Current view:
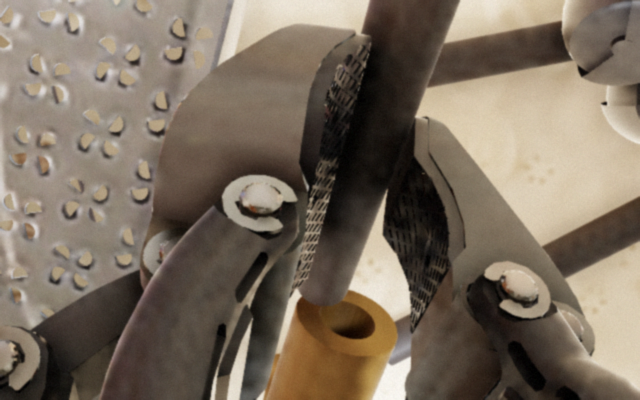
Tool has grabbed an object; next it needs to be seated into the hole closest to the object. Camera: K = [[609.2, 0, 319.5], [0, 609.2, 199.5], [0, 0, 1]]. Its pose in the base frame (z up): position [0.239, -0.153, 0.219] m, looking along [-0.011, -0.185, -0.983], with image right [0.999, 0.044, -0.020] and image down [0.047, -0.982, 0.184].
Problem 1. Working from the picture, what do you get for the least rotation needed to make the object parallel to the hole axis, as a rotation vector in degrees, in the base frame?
[-21, 6, -2]
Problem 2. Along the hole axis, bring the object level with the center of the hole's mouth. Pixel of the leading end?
(313, 308)
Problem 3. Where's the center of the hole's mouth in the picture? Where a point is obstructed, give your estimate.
(347, 319)
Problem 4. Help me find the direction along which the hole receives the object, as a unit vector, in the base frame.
[-0.23, -0.94, -0.26]
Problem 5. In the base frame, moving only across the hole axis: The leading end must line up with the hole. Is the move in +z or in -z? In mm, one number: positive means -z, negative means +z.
-0.4
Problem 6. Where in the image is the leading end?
(321, 284)
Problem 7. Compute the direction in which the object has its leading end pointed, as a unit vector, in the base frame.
[-0.15, -0.78, -0.61]
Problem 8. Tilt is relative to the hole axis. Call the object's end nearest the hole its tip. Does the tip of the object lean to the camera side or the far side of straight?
It leans to the far side, by 22°.
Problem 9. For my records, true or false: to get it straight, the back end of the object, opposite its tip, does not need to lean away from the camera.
False
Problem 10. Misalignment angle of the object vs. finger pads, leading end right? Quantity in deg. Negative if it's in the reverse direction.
0
